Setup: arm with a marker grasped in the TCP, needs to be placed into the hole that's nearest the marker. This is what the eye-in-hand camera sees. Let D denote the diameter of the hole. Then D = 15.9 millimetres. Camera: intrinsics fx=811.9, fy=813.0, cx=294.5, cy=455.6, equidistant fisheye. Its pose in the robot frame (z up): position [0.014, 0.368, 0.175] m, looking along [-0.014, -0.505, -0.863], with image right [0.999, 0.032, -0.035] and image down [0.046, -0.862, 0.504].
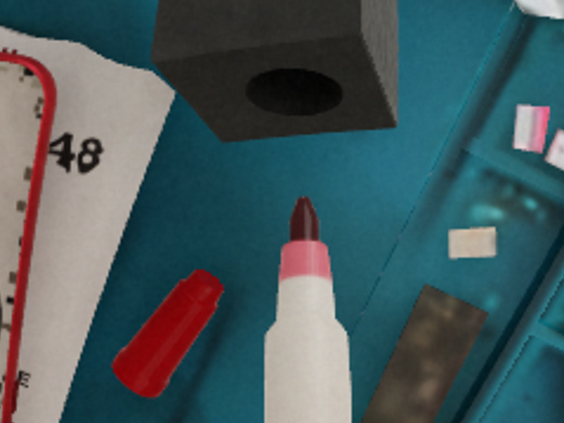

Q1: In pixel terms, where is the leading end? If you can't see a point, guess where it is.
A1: (303,196)
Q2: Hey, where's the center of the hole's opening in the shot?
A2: (294,93)
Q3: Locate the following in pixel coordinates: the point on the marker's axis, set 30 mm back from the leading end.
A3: (307,392)
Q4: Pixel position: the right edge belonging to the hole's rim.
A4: (343,96)
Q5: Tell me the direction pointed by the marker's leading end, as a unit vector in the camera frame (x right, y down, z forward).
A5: [-0.02, -0.99, 0.11]
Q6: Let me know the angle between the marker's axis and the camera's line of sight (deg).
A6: 65 degrees
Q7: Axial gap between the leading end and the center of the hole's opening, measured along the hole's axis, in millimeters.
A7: 20.5 mm
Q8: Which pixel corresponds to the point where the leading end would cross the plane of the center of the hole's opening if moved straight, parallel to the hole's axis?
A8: (309,80)
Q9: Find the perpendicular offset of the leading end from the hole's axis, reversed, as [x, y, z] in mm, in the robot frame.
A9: [-2.4, -2.6, -3.7]
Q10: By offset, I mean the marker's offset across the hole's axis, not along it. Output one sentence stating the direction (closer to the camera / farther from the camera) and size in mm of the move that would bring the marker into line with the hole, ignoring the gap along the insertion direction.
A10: Move it 4.6 mm farther from the camera.
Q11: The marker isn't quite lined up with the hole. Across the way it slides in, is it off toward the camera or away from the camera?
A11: toward
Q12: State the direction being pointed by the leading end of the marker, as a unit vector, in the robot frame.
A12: [-0.06, 0.80, -0.60]
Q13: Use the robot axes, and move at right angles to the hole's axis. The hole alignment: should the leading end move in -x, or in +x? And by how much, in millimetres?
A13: -x, 2.4 mm
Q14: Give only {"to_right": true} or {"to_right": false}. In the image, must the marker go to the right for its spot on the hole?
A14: {"to_right": false}
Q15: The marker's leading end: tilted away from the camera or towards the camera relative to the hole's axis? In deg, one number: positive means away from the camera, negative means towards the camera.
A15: 2
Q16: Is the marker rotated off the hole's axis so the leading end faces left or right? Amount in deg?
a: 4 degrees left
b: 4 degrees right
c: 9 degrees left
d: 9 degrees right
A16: a
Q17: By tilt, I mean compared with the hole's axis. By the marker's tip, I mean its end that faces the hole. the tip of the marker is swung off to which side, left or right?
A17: left
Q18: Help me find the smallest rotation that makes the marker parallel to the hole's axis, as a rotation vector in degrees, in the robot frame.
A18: [2, -2, -3]
